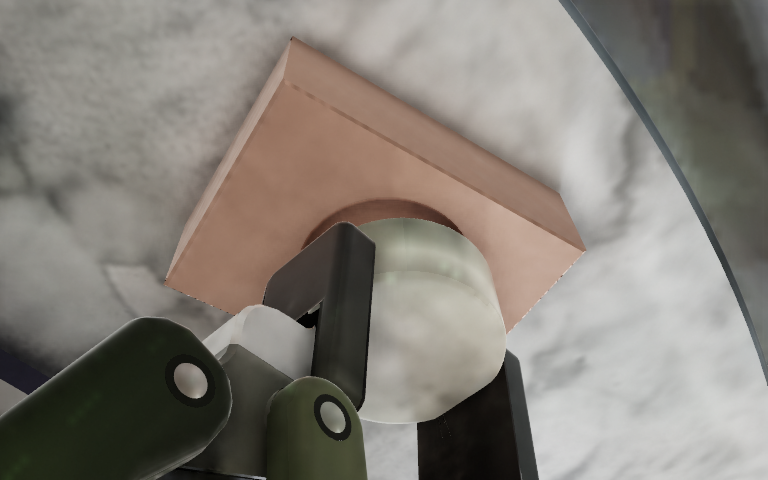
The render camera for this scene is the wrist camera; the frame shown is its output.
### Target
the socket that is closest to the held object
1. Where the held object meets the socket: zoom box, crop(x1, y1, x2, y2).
crop(240, 100, 620, 480)
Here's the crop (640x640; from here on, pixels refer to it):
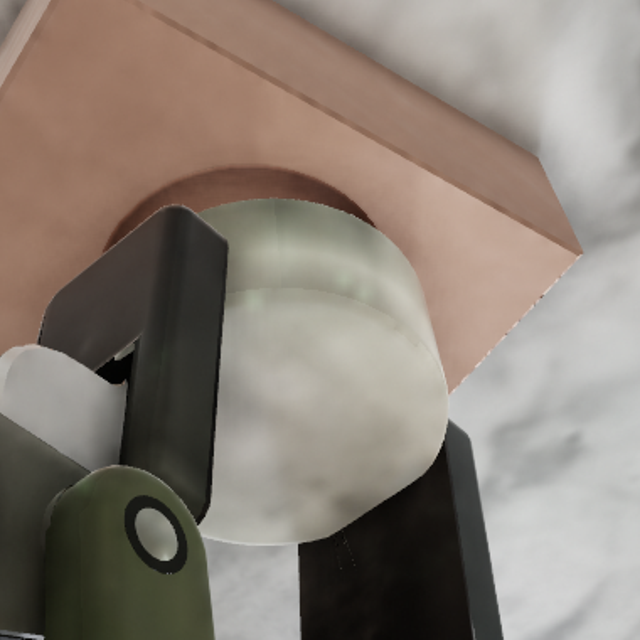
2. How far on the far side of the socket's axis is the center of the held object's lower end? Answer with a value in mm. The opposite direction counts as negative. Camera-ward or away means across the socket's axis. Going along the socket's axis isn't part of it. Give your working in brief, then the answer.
Leading end at (266, 331), socket at (244, 292)
Gap along the axis ≈ 13.9 mm
Pushed straight in, it lands at (261, 262)
Its miss has a component of 28.6 px toward the camera
Scale that way ≈ 6.49 px/mm
Offset = 28.6 / 6.49 = 4.4 mm
Answer: -4.4
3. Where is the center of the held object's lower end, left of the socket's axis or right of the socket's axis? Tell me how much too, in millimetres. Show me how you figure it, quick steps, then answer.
Leading end at (266, 331), socket at (244, 292)
Gap along the axis ≈ 13.9 mm
Pushed straight in, it lands at (261, 262)
Its miss has a component of 18.7 px right
Scale that way ≈ 7.98 px/mm
Offset = 18.7 / 7.98 = 2.3 mm
Answer: right, 2.3 mm
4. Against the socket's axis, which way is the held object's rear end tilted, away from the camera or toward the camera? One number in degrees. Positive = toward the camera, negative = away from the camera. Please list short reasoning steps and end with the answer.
Leading end at (266, 331)
10 mm back along its center line: (271, 390)
If it were straight, that would be at (271, 388)
The difference has a component of 1.4 px away from the camera
At about 7.07 px/mm, that's 1.4 / 7.07 = 0.2 mm
Its rear end leans asin(0.2 / 10) = 1° that way, so its leading end points toward the camera
Answer: -1
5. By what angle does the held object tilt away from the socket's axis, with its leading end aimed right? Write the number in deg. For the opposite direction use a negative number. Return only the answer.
0
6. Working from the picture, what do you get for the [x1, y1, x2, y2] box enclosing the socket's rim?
[96, 165, 391, 404]
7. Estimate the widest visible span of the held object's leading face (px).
320 px
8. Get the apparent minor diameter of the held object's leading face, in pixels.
247 px
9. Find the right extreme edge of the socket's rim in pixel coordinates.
(392, 281)
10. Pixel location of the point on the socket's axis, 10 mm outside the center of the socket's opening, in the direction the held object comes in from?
(247, 341)
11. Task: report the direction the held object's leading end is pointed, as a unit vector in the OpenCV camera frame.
[-0.04, -0.57, 0.82]
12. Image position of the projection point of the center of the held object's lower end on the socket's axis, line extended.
(248, 362)
